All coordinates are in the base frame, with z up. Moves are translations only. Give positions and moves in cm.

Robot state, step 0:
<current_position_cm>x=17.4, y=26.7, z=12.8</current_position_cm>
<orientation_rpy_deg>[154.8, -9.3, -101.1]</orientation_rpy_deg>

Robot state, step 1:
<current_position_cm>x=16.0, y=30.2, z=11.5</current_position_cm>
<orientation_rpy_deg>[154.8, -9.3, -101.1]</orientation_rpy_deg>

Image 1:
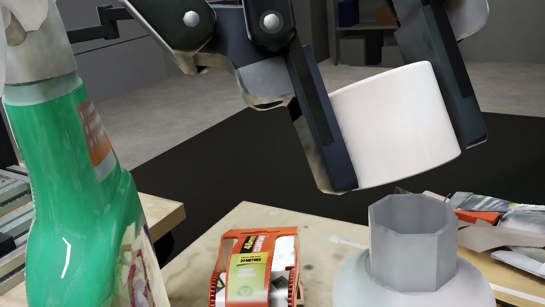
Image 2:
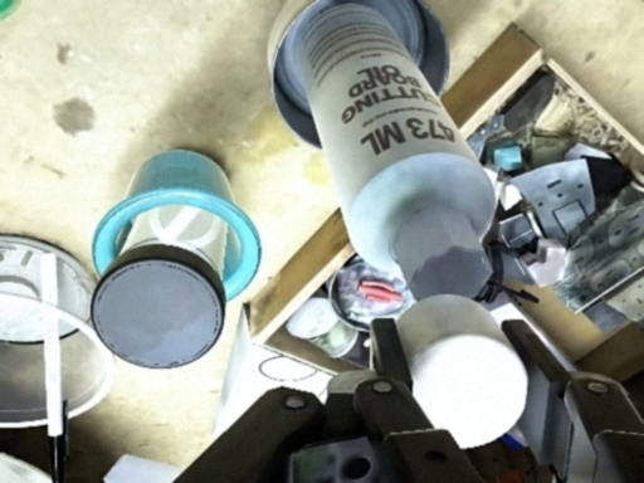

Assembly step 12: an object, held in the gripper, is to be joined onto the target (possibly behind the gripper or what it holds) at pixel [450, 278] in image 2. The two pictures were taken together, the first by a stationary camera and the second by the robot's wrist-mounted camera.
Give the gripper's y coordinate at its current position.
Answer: 30.2 cm
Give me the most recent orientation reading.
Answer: [154.8, -9.3, -101.1]
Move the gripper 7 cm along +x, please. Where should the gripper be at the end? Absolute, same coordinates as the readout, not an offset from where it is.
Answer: x=23.0, y=30.2, z=11.5
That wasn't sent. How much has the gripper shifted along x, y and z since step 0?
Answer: x=-1.4, y=3.5, z=-1.3
